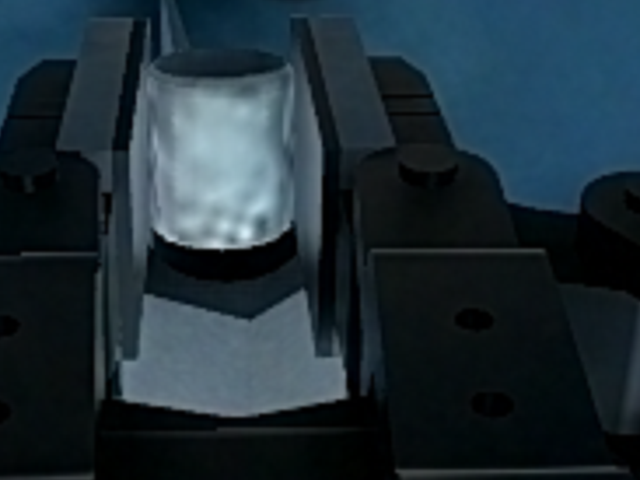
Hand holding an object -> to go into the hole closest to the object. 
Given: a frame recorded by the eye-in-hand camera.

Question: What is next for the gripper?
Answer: Swing the object's rear end 21° toward the viewer, pivoting on its leading end. Shift the object 5.9 mm away from the viewer. Then push it straight in.
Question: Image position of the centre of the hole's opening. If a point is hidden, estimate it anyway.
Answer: (226, 227)
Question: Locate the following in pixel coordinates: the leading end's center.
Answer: (221, 227)
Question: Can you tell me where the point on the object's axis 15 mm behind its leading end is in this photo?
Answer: (220, 99)
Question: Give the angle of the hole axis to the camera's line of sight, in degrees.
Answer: 49°
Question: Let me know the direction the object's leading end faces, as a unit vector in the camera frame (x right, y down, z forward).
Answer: [0.01, 0.97, 0.24]
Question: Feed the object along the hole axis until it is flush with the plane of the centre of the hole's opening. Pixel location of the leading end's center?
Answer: (222, 261)
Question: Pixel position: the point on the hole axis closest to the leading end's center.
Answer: (225, 194)
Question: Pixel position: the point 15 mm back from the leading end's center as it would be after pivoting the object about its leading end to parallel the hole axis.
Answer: (218, 121)
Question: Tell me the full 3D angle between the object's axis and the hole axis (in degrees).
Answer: 21°
